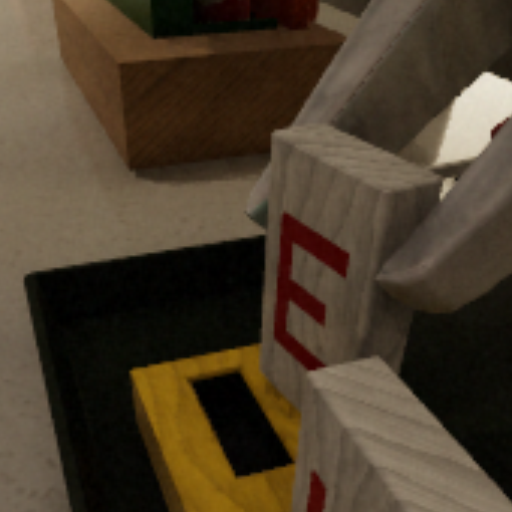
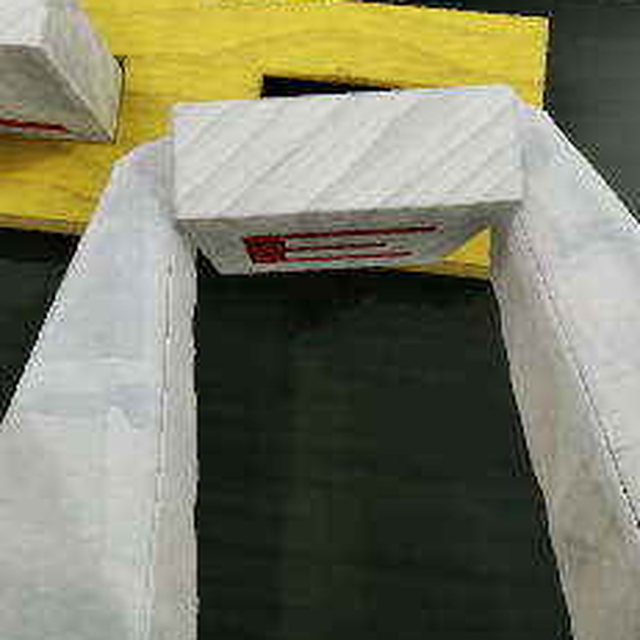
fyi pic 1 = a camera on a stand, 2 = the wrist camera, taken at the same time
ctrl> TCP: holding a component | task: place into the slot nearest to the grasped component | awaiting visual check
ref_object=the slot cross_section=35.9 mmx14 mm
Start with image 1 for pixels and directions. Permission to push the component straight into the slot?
No. Turn the component 9.4° clockwise, as seen from its top. Move the component 17.9 mm to the left and 3.1 mm nearer to the camera. Then push it straight in.

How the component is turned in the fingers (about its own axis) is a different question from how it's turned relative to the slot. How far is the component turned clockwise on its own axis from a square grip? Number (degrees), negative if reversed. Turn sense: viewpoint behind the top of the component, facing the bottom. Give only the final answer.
0.3
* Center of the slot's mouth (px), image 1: (238, 416)
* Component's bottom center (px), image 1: (317, 403)
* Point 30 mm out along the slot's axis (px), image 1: (241, 304)
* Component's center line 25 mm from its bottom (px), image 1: (330, 308)
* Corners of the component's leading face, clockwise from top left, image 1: (257, 371), (298, 358), (386, 438), (340, 457)
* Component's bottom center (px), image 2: (328, 229)
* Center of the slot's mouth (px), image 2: (371, 125)
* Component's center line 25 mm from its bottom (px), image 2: (333, 202)
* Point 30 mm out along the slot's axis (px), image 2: (385, 67)
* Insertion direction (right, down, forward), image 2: [0.06, 0.16, 0.98]
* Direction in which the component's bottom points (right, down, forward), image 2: [0.05, 0.15, 0.99]
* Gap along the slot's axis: 3.1 mm
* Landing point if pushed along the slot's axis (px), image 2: (327, 232)
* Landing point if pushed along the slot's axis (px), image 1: (316, 413)

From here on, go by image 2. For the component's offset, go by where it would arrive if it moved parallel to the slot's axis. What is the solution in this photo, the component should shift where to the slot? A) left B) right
B
